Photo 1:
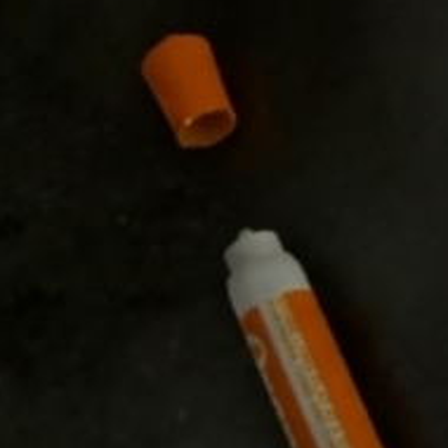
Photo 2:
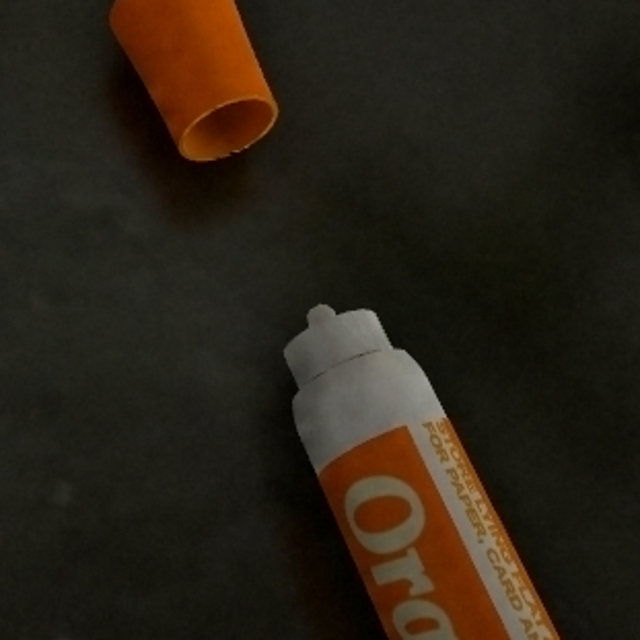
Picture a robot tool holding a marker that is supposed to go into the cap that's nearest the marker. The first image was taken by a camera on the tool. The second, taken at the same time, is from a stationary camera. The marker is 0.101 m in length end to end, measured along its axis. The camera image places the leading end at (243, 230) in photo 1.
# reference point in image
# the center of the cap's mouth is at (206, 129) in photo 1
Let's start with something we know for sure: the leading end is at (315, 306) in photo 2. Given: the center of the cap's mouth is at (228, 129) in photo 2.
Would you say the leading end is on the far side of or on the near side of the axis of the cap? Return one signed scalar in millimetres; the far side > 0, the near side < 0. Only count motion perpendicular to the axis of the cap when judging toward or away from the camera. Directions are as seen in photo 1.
-1.9
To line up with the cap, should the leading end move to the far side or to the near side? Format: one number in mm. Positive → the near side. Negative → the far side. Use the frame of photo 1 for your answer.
-1.9
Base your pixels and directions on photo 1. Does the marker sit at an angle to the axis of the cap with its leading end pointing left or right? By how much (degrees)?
1 degree right
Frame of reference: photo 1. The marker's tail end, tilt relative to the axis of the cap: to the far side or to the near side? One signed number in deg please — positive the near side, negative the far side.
0
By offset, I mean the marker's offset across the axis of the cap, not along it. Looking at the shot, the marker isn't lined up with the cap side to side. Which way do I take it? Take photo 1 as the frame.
Right
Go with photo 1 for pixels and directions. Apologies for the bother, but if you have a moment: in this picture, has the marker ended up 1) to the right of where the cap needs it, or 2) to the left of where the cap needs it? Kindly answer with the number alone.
2
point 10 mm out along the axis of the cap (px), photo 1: (221, 161)
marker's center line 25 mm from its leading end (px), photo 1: (286, 330)
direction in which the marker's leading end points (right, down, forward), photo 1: [-0.40, -0.90, 0.19]
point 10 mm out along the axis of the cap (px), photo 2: (256, 188)
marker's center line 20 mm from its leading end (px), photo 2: (385, 452)
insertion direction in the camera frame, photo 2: [-0.35, -0.82, 0.45]
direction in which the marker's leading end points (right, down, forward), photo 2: [-0.35, -0.82, 0.46]
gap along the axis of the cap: 29.4 mm
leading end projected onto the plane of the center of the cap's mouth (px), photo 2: (226, 120)
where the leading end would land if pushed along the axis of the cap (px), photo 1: (199, 128)
